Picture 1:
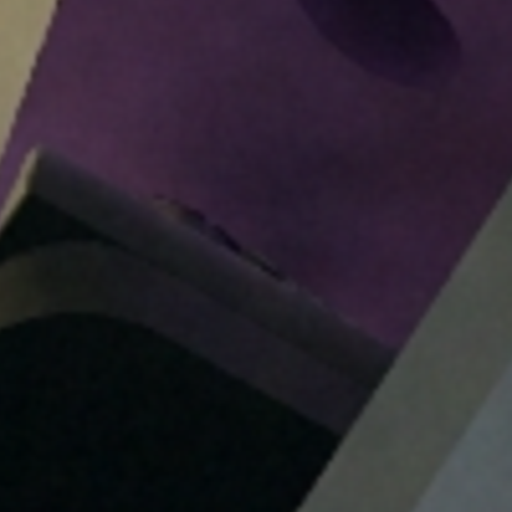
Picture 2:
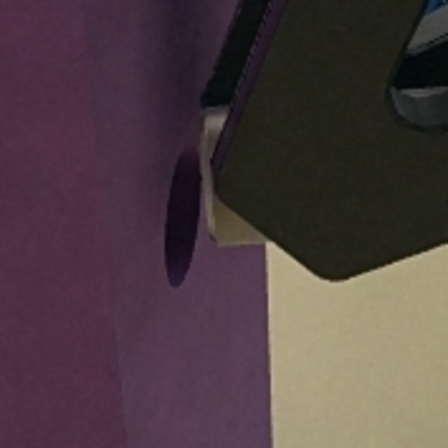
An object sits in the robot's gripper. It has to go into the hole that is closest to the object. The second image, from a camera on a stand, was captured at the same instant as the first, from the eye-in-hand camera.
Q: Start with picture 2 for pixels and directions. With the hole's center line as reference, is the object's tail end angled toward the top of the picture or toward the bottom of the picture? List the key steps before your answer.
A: Leading end at (206, 177)
10 mm back along its center line: (327, 168)
If it were straight, that would be at (325, 189)
The difference has a component of 21.9 px toward the top of the picture
At about 12.05 px/mm, that's 21.9 / 12.05 = 1.8 mm
Its tail end leans asin(1.8 / 10) = 10° that way, so its leading end points toward the bottom of the picture
So: Up

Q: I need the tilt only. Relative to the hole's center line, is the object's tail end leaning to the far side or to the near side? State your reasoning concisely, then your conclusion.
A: If it were straight, the object would be seen about 78° from end-on
It's seen about 88° from end-on
Its tail end leans 88 - 78 = 10° to the far side, so its leading end points to the near side
So: Far side

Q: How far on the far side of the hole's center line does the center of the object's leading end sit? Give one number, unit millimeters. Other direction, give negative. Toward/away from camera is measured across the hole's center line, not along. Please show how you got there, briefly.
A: Picture 2: leading end at (206, 177), hole at (183, 215)
Picture 1: leading end at (169, 228), hole at (201, 246)
Let g be the gap along the axis, d the offset away from picture 2's camera, and s the offset downward in picture 2
s ≈ -3.5 mm
In picture 2 it looks 1.5 mm out along the axis: 0.98 g + 0.22 d = 1.5
In picture 1 it looks -3.2 mm across the axis (right is positive): 0.78 d - 0.62 s = -3.2
Solving: g = 3.1 mm, d = -6.9 mm
So: -6.9

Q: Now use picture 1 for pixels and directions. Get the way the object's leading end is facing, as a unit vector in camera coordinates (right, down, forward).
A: [0.36, -0.75, 0.56]

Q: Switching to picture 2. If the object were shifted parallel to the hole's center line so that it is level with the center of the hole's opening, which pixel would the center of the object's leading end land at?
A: (170, 173)

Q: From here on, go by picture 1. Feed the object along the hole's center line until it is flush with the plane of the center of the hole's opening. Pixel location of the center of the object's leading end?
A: (189, 201)

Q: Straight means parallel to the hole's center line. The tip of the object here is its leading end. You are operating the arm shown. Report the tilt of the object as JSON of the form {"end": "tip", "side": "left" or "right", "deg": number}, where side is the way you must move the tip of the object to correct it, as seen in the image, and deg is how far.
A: {"end": "tip", "side": "right", "deg": 14}
